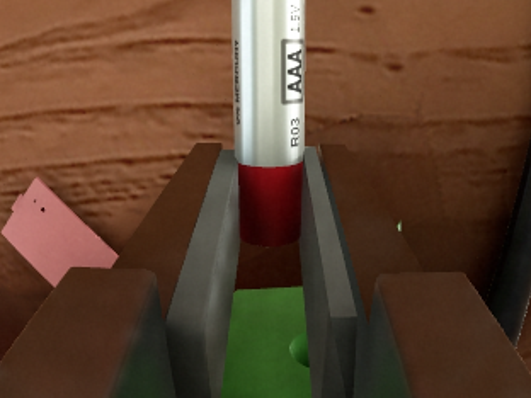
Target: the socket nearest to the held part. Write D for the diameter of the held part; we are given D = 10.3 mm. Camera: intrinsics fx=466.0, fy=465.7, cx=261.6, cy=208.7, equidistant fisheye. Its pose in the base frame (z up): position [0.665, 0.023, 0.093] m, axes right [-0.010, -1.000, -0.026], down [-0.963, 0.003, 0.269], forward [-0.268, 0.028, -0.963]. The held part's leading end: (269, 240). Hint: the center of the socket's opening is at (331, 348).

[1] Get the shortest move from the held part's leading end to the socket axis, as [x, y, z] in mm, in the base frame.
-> [0.0, -9.8, 6.8]
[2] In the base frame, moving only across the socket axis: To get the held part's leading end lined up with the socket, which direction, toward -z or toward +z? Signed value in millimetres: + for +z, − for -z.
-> 6.8
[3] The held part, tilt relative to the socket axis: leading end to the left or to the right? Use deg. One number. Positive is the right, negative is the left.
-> -0.5
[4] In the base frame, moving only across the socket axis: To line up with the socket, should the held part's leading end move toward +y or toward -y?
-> -y
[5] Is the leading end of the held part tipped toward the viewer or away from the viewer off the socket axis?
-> Away
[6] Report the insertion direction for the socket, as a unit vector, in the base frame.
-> [-1.00, 0.00, 0.00]
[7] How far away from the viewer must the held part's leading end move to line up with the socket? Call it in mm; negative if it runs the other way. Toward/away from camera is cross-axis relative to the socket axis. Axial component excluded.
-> -6.2
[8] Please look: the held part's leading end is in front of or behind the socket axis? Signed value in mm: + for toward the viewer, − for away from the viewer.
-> -6.2
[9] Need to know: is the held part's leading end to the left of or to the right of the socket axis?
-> Left
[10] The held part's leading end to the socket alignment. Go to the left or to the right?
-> Right
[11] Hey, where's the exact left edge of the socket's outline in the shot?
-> (289, 347)
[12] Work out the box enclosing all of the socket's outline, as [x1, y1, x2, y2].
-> [290, 328, 372, 372]
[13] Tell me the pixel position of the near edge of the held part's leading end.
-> (267, 254)
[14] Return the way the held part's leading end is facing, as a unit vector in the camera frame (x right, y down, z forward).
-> [0.01, 0.94, 0.35]
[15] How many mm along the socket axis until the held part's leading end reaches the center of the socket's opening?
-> 15.9 mm
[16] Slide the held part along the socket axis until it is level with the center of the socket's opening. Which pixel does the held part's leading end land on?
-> (269, 327)
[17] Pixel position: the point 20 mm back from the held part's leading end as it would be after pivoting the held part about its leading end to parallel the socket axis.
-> (268, 112)
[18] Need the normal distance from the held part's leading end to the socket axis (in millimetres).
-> 11.9
